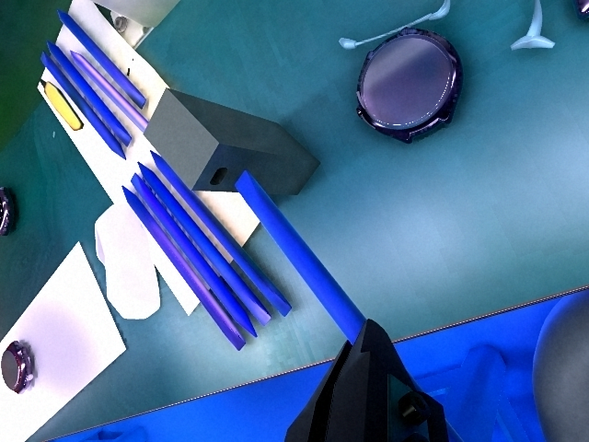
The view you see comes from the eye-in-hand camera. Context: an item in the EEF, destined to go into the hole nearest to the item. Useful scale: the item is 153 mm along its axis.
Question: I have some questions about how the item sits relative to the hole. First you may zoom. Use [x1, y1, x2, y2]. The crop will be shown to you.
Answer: [170, 110, 290, 230]
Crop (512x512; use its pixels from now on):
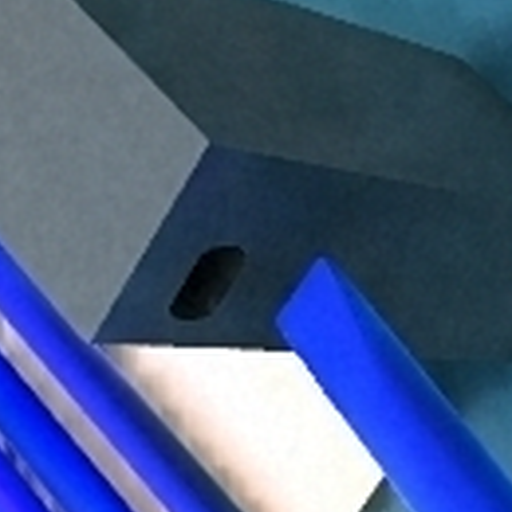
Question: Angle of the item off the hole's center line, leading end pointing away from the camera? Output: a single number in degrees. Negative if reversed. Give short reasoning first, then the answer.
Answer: If it were straight, the item would be seen about 58° from end-on
It's seen about 52° from end-on
Its back end leans 58 - 52 = 6° closer to the camera, so its leading end points farther from the camera
Final answer: 6
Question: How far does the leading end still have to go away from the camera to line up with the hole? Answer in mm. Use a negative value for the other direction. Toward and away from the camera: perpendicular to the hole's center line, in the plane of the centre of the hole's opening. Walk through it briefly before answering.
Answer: Leading end at x=300, y=288, hole at x=208, y=283
Gap along the axis ≈ 7.3 mm
Pushed straight in, it lands at x=254, y=240
Its miss has a component of 1.2 px closer to the camera
Scale that way ≈ 6.02 px/mm
Offset = 1.2 / 6.02 = 0.2 mm
Final answer: 0.2
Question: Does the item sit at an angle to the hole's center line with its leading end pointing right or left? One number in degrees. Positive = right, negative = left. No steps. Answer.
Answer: 5
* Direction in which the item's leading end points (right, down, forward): [-0.55, -0.68, 0.48]
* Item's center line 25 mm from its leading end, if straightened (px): x=468, y=465
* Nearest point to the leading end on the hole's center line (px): x=252, y=332
